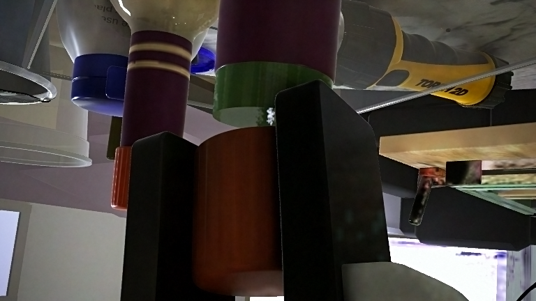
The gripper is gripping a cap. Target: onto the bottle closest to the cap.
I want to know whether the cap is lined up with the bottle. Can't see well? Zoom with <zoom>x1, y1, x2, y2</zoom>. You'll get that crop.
<zoom>100, 11, 390, 301</zoom>
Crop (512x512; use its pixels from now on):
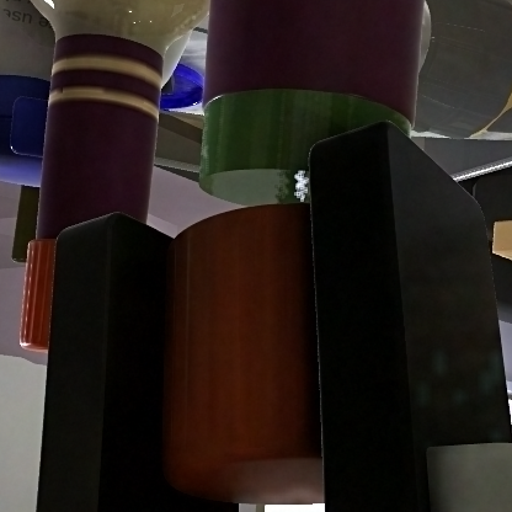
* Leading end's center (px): (290, 256)
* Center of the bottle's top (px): (302, 195)
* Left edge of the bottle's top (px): (197, 186)
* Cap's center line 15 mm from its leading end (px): (294, 407)
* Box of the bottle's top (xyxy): [198, 169, 405, 216]
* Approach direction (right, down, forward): [0.08, -0.98, 0.16]
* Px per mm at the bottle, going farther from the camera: 2.1
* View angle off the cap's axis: 66.1 degrees
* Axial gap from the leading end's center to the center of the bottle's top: 6.4 mm
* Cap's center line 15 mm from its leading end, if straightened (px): (278, 413)
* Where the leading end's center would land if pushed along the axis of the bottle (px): (296, 191)

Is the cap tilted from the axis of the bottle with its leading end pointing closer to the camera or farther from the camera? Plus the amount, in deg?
15.3 degrees farther

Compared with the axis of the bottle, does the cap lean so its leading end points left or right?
Left

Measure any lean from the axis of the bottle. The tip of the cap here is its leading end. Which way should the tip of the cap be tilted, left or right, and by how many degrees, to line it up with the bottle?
Right, 5.7 degrees

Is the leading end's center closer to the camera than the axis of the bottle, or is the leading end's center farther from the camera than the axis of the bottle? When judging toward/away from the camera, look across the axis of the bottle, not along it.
Closer

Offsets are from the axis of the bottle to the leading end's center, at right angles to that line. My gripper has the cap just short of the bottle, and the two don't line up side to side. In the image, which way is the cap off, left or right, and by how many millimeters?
Left, 0.6 mm

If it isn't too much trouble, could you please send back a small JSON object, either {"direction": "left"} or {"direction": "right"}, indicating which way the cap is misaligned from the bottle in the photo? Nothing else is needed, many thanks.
{"direction": "left"}
